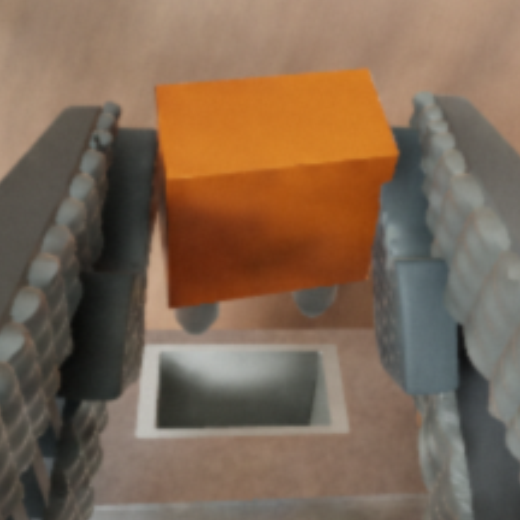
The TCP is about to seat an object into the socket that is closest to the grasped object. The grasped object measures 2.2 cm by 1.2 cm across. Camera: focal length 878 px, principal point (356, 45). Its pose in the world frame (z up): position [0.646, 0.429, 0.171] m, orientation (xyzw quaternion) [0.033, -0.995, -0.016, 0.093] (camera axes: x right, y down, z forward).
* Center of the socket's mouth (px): (243, 387)
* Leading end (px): (255, 313)
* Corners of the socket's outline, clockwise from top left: (160, 351), (321, 350), (331, 425), (154, 429)
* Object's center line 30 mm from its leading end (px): (271, 158)
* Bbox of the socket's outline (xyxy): [154, 350, 331, 429]
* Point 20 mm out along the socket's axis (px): (256, 274)
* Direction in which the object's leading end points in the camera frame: [-0.13, 0.73, 0.67]
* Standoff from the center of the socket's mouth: 16.9 mm
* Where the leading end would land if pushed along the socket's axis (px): (243, 409)
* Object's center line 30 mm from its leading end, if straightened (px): (279, 107)
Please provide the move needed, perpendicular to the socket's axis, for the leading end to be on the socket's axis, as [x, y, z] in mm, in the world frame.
[-0.1, -1.6, -3.4]
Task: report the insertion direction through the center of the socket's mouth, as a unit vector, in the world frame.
[0.00, 0.90, -0.43]
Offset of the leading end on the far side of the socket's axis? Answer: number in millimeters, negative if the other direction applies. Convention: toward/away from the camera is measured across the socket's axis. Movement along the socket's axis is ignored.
-3.7
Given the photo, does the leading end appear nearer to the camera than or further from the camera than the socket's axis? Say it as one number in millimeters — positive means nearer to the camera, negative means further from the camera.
3.7
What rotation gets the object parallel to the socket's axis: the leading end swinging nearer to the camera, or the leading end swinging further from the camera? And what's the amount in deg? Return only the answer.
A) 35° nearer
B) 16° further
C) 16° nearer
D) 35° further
C
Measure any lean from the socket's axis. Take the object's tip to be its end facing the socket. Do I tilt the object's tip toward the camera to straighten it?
Yes.
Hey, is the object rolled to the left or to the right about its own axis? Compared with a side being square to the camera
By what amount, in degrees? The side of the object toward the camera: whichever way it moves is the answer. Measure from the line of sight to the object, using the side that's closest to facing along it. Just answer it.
Right, 15°
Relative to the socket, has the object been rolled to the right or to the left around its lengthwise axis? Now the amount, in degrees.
Right, 8°
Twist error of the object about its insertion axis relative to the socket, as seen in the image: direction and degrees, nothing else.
counterclockwise 8°
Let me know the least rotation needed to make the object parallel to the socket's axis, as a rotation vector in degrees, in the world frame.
[16, -1, -2]
